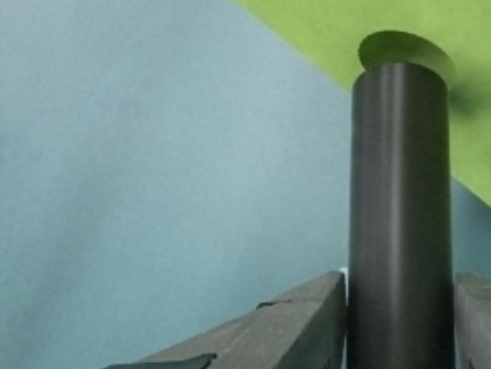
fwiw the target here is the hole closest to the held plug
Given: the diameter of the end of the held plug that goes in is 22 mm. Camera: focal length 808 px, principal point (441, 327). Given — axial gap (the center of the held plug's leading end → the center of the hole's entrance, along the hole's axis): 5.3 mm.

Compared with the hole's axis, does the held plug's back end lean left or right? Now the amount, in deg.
Right, 15 deg

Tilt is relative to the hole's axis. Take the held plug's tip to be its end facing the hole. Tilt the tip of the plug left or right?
Right

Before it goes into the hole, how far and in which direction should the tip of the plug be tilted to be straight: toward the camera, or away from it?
5° toward the camera

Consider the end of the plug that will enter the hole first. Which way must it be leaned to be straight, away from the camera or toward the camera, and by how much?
Toward the camera, 5°

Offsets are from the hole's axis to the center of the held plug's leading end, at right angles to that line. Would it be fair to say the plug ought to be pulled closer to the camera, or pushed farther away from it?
pulled

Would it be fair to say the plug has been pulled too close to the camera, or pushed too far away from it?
pushed
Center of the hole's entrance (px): (407, 65)
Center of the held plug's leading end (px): (400, 90)
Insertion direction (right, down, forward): [0.24, -0.92, 0.31]
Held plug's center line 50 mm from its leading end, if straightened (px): (338, 288)
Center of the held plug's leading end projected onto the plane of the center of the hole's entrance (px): (406, 71)
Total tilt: 15 deg
